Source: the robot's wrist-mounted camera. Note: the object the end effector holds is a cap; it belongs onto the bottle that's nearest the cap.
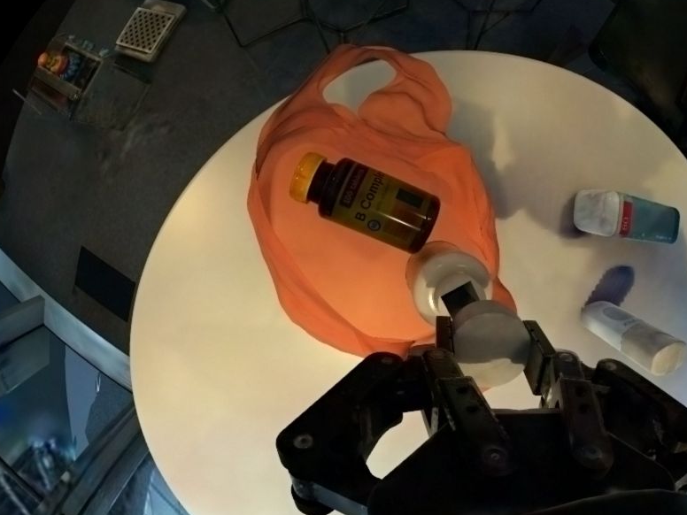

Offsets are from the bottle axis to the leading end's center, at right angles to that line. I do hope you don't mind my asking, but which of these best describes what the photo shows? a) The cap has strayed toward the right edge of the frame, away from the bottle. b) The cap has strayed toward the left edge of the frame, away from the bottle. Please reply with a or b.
a

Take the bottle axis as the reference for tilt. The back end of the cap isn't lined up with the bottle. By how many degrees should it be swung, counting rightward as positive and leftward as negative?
+10°

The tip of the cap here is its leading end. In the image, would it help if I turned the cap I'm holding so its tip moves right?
No

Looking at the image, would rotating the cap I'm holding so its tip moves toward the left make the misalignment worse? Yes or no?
No

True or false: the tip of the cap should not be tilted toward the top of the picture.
True

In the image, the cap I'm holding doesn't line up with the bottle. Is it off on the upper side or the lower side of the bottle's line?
lower
